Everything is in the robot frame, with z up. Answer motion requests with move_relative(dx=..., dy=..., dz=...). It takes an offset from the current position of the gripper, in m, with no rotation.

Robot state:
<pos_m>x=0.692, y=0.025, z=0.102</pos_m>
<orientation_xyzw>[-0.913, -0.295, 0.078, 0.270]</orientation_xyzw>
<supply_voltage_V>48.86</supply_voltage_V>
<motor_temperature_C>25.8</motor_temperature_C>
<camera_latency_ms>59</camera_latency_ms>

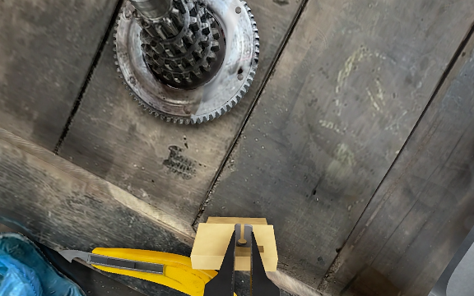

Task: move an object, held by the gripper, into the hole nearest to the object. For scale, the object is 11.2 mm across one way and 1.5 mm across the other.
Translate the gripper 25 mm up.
move_relative(dx=0.000, dy=0.000, dz=0.025)
